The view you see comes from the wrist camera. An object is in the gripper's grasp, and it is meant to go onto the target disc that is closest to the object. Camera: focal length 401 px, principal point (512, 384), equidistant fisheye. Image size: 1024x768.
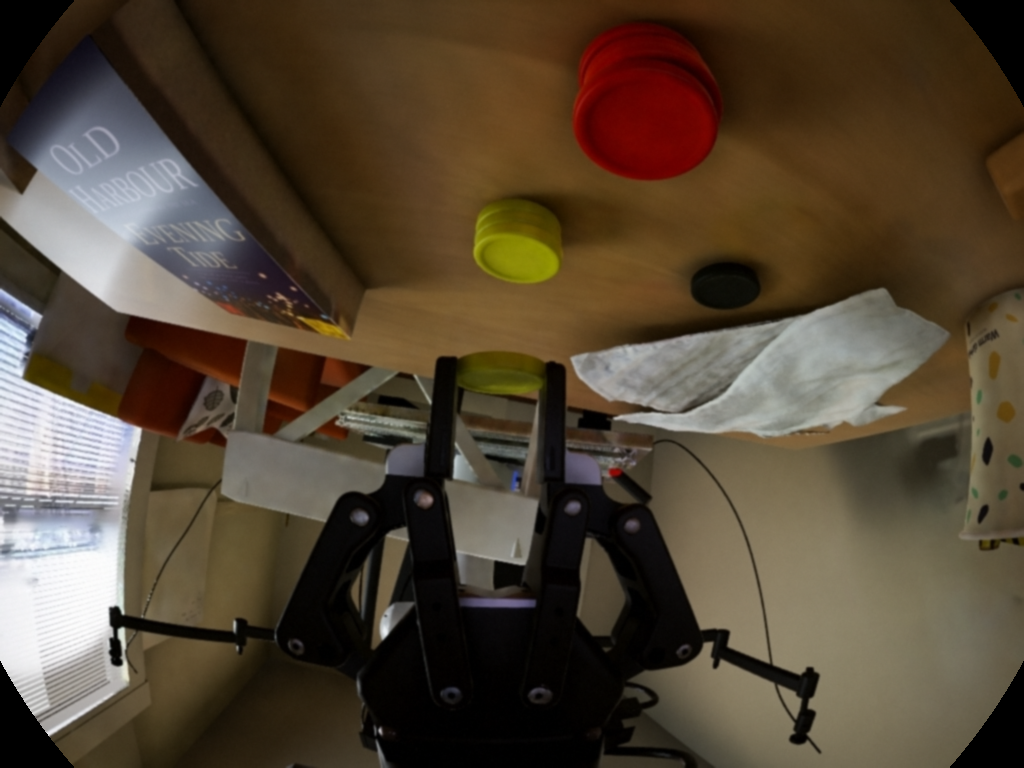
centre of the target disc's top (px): (517, 261)
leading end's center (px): (500, 366)
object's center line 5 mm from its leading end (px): (500, 381)
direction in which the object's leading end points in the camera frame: [0.03, -0.96, 0.27]
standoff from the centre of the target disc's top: 3.83 cm
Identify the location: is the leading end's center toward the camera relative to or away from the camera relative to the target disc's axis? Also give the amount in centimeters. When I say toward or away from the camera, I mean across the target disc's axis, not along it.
0.57 cm away
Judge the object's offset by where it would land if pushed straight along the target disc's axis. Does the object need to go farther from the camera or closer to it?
Closer to the camera, by 5.7 mm.
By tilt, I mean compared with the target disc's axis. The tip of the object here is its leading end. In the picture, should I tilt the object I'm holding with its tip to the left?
No
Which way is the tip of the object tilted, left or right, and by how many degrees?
Left, 7 degrees
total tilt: 7°
